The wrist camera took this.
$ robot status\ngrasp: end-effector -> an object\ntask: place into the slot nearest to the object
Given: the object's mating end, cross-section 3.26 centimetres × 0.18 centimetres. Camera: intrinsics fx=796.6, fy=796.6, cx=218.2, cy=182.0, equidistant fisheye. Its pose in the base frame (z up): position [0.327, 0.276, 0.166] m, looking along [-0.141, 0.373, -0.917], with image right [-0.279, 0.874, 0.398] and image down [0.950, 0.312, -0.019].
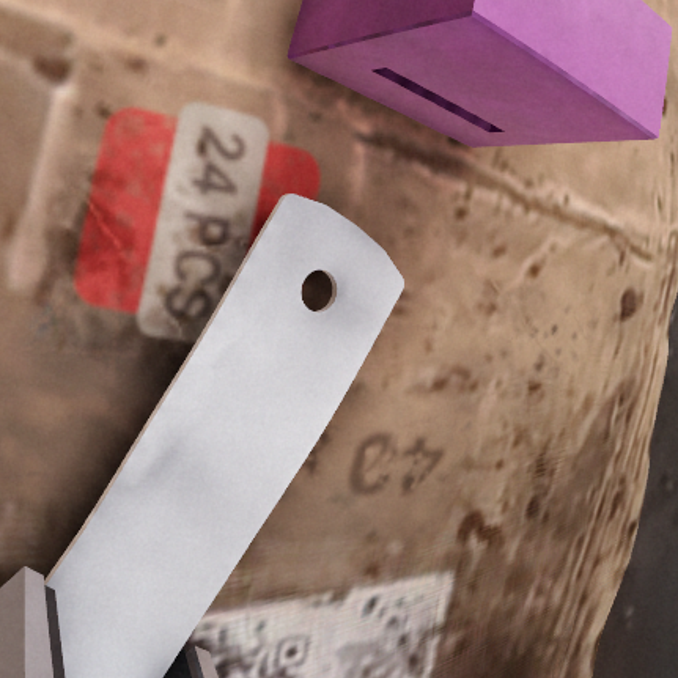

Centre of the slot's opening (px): (441, 102)
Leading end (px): (356, 227)
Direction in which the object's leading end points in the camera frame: [0.52, -0.81, 0.26]

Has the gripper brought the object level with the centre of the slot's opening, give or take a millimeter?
No
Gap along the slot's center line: 30.5 mm
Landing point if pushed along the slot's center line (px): (393, 83)
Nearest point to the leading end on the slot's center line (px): (407, 243)

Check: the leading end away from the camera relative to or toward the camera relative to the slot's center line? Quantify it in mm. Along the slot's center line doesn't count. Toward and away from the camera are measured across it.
Toward, 4.2 mm

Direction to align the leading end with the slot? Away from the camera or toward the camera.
Away

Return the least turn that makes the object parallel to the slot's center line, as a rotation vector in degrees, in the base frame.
[0, 1, 18]

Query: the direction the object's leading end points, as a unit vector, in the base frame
[-0.95, 0.30, -0.01]

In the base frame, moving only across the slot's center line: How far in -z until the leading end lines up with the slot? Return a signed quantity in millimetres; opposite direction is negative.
-2.6

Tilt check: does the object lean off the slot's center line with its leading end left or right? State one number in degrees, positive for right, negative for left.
14

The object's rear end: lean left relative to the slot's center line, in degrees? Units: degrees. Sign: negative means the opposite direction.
14

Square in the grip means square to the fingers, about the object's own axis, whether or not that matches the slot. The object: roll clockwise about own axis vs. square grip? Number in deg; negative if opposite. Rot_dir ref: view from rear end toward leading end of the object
-7

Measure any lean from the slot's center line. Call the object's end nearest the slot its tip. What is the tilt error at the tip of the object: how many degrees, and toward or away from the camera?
11° away from the camera

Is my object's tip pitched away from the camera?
Yes.

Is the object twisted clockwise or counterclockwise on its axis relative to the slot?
Counterclockwise
